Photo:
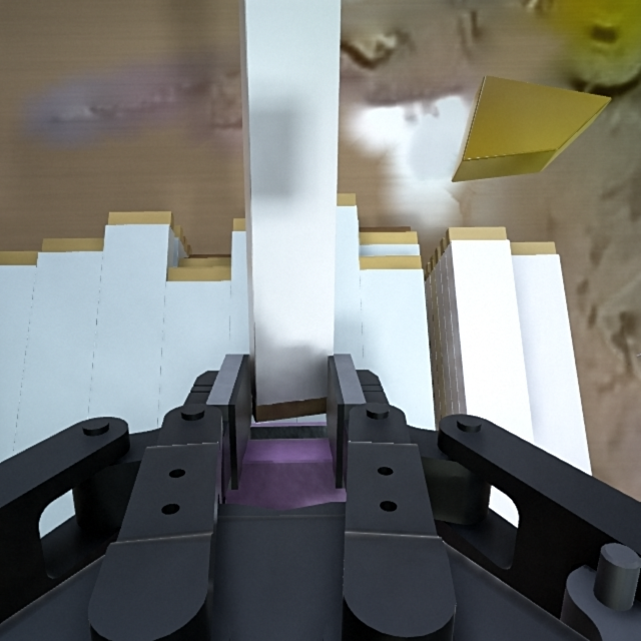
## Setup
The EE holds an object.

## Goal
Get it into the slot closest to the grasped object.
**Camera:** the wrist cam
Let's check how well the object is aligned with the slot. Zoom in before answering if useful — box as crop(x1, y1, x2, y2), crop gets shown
crop(160, 190, 540, 570)
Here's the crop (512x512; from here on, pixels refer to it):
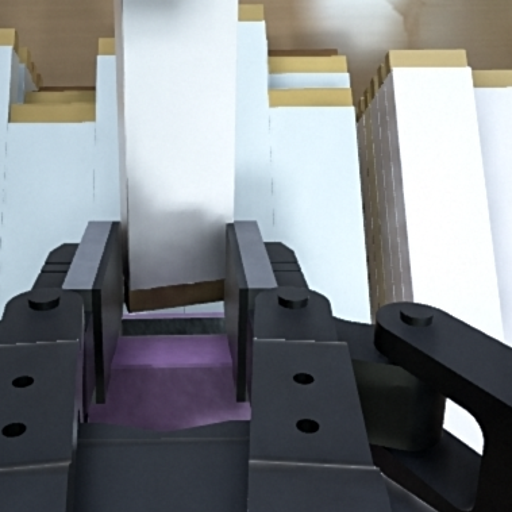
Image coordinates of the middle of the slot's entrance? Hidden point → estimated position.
x=178, y=326
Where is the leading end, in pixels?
x=177, y=302
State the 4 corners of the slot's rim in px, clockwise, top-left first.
x=121, y=318, x=236, y=316, x=239, y=334, x=115, y=336
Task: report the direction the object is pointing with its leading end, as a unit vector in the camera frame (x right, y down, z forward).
[-0.01, 0.95, 0.31]
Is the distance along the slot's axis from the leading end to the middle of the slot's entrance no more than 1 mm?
no
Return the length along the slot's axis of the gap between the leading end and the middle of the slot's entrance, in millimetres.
5.4 mm
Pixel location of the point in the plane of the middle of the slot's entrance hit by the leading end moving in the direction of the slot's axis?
x=177, y=326
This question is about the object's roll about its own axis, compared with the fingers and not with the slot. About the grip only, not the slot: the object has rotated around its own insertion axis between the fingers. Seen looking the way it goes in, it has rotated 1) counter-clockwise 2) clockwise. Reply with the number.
1
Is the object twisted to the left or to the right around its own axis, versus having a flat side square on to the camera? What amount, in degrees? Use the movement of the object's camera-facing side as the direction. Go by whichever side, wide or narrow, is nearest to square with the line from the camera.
right, 13.8 degrees
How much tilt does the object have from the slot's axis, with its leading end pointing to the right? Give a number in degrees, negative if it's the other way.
-0.6
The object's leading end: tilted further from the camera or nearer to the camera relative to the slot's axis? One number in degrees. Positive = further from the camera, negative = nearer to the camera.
12.7
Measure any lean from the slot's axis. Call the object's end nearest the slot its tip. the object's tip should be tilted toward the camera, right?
yes
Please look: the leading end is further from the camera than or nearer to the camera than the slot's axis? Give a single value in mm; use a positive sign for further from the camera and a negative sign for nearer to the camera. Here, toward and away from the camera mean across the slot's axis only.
-0.2
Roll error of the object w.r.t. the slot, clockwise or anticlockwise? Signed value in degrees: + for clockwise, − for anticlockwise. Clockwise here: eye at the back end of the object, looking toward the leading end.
-15.5
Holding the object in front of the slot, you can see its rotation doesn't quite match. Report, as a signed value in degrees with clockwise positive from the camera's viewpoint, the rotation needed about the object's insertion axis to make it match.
+15.5 degrees
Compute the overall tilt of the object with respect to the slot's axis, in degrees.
12.7 degrees
